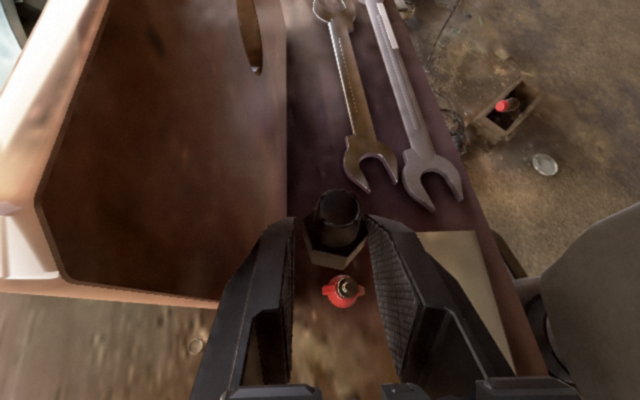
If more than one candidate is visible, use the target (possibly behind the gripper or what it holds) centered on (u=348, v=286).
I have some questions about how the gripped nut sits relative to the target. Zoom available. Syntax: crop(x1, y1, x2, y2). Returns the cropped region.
crop(260, 190, 390, 320)
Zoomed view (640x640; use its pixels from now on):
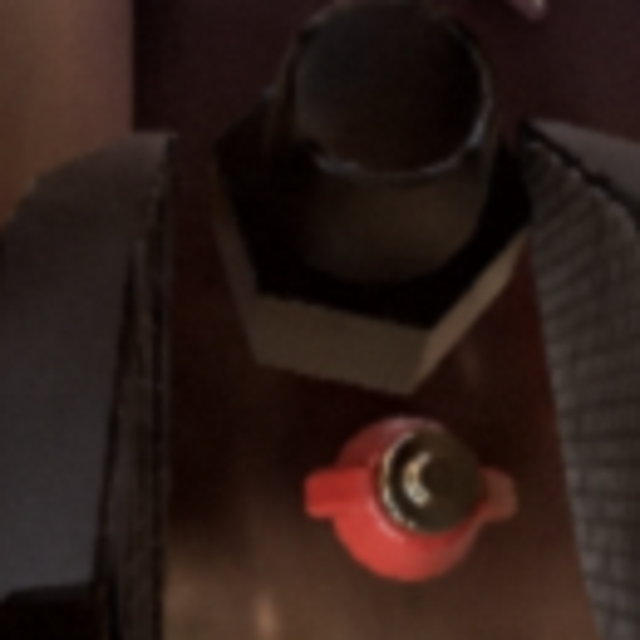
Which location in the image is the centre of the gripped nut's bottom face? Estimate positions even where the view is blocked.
(356, 257)
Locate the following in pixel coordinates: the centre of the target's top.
(436, 476)
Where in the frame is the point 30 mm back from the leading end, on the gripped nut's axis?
(390, 85)
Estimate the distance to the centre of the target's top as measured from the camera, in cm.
15.3 cm
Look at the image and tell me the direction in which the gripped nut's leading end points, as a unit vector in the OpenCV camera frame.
[-0.04, 0.51, 0.86]
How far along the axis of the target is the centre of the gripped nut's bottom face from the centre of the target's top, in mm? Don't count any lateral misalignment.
Hard to tell from nearly end-on: roughly 25 to 41 mm. A look from the side would help.
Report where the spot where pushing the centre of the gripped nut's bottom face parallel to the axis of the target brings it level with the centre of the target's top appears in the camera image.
(318, 343)
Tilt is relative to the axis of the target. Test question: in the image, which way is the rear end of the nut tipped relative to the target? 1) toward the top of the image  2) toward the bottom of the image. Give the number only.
1
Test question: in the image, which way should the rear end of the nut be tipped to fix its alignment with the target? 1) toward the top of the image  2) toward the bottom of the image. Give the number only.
2
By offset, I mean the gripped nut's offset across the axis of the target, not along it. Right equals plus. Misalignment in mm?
-12.3 mm
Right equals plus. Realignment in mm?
12.3 mm
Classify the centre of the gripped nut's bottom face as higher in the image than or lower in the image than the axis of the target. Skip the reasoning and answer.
higher
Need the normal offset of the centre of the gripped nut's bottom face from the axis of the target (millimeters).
18.5 mm
